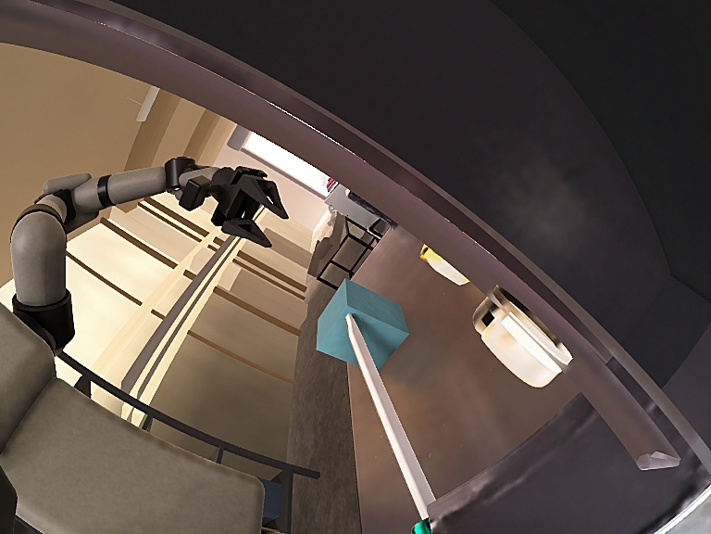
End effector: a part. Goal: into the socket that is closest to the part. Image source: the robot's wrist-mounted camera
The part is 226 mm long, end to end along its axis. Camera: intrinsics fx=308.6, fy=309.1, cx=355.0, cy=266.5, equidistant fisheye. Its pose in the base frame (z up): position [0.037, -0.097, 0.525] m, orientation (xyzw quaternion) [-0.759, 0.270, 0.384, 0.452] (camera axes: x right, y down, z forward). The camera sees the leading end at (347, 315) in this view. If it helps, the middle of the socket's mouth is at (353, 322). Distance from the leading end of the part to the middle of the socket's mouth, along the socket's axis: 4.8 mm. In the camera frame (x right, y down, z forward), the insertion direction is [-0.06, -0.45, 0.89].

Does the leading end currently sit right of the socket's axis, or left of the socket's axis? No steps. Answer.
Left

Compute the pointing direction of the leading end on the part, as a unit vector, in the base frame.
[-0.10, 0.99, 0.13]

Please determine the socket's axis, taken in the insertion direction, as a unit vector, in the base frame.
[0.00, 1.00, 0.00]

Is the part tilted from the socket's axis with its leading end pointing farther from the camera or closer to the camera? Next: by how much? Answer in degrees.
0°

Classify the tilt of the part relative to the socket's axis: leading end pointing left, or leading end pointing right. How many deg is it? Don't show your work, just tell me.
Left, 9°

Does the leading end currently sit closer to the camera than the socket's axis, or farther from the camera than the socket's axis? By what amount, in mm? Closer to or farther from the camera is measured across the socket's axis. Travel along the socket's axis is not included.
Closer, 8.9 mm

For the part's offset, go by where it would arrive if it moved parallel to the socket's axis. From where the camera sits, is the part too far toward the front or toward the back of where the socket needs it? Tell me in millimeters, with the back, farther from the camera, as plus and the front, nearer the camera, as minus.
-8.9 mm

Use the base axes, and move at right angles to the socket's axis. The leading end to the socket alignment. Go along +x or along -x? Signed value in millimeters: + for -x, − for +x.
4.9
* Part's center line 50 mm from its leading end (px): (367, 369)
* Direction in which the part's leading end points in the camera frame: [-0.23, -0.43, 0.88]
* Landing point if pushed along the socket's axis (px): (346, 311)
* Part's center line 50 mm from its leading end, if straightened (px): (351, 372)
